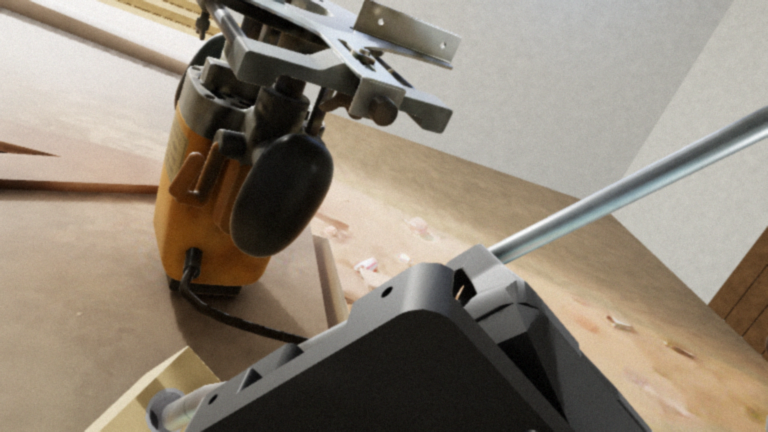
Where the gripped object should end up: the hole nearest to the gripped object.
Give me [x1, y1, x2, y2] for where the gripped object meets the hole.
[120, 332, 220, 432]
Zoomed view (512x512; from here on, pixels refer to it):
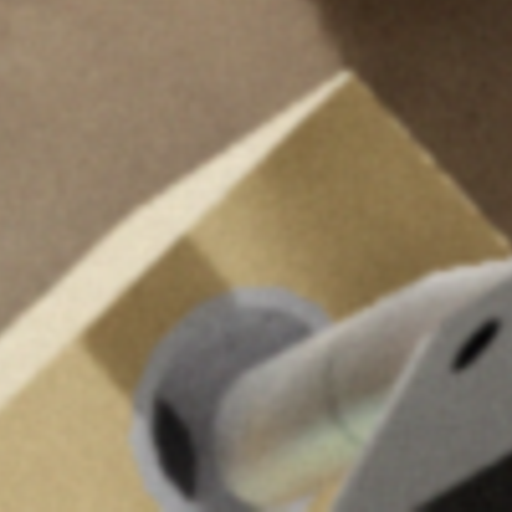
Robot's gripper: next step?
Swing the gripped object's back end 7° to the near side, pivoting on its leading end. Move the gripped object 3.5 mm toward the top of the picture. Then guide it straight in.
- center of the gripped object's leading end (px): (275, 433)
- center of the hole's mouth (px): (247, 408)
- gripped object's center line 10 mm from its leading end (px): (331, 404)
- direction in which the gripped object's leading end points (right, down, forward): [-0.73, 0.46, 0.52]
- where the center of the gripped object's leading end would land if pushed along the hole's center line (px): (260, 442)
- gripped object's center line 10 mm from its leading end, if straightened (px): (321, 409)
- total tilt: 7°
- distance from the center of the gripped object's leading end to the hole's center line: 3.5 mm
